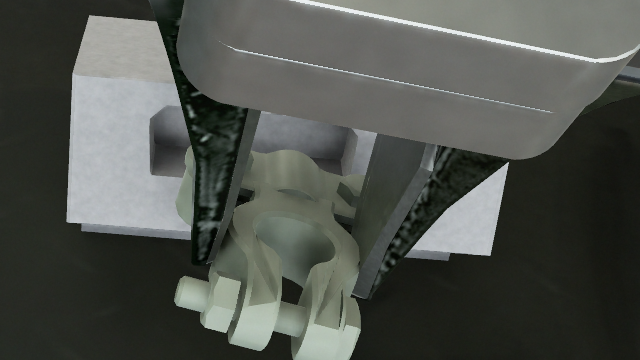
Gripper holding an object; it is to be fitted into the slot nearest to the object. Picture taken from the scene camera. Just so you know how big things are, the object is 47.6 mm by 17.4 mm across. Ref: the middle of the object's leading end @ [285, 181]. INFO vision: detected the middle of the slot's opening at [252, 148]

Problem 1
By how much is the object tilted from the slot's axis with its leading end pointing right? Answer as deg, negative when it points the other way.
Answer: 1
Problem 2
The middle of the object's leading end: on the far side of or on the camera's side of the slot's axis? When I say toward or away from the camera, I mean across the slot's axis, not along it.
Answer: Far side
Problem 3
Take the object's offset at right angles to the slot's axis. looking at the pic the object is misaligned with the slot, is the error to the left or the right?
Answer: to the right
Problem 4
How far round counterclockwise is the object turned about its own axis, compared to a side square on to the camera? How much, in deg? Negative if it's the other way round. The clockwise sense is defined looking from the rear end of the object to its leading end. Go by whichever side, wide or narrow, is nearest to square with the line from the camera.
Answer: -19
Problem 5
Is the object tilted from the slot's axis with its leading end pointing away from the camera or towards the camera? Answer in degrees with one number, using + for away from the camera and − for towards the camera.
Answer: 0
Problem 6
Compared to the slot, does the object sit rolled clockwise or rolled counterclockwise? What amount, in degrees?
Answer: 12° clockwise
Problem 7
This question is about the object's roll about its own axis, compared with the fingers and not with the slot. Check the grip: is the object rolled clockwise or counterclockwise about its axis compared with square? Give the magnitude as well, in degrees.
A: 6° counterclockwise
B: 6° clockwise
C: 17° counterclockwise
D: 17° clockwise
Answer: B
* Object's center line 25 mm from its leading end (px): [286, 236]
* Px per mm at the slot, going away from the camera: 3.9
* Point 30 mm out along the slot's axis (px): [253, 208]
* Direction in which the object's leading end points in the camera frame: [-0.03, -0.46, 0.89]
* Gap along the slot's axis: 15.5 mm
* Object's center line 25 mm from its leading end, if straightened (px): [288, 235]
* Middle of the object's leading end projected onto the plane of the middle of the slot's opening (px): [284, 151]
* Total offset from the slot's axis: 7.4 mm
